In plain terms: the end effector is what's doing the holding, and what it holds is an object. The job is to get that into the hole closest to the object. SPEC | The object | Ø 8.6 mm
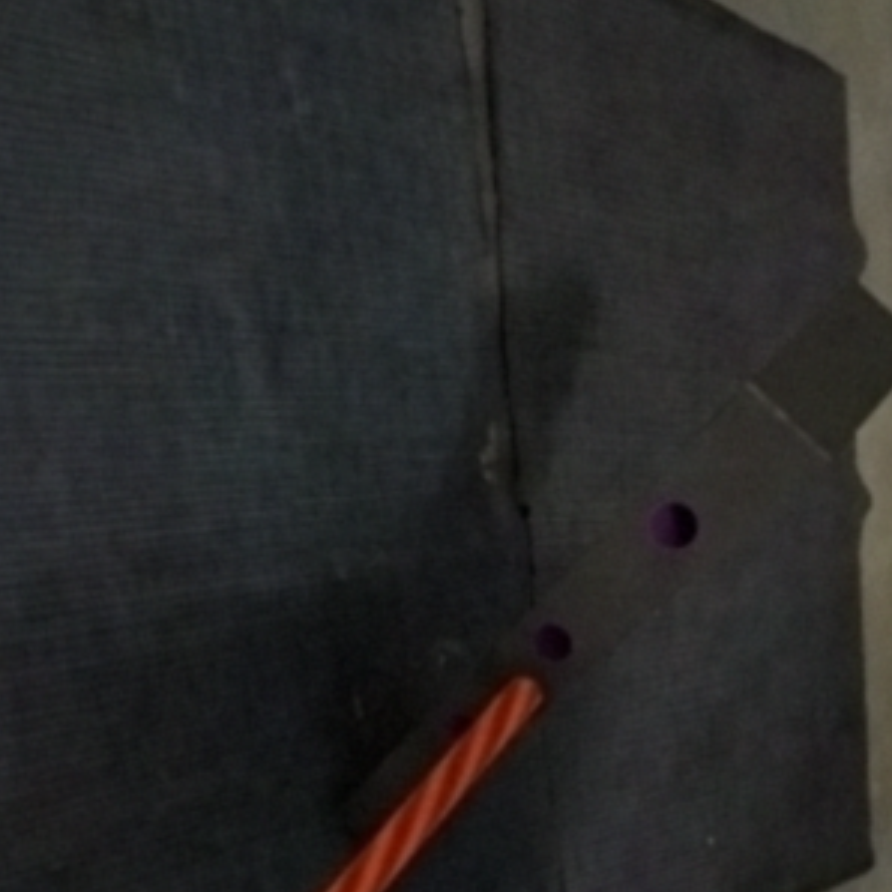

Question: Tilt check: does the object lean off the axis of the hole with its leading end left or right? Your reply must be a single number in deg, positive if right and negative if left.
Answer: -2
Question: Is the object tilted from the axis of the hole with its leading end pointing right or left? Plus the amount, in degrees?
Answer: left, 2°
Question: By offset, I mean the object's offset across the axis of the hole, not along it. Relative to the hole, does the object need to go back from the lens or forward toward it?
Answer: Forward toward the lens, 3.3 mm.
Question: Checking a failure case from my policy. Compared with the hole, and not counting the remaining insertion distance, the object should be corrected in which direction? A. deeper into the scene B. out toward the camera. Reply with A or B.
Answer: B
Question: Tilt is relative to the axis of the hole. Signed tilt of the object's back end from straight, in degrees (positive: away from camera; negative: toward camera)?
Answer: -3°
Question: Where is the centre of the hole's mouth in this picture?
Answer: (552, 642)
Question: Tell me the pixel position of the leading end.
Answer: (525, 691)
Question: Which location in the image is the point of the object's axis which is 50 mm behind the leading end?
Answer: (426, 808)
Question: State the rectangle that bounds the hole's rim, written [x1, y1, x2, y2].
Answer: [532, 623, 571, 660]
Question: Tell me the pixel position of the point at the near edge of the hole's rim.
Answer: (564, 629)
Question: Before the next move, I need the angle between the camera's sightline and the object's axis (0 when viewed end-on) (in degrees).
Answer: 40°
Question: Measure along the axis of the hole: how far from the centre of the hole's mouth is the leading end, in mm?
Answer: 15.5 mm
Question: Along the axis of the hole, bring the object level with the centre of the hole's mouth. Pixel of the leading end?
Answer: (555, 659)
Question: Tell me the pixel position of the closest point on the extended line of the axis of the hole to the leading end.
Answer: (521, 674)
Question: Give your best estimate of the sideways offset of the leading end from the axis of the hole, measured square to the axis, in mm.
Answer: 5.0 mm
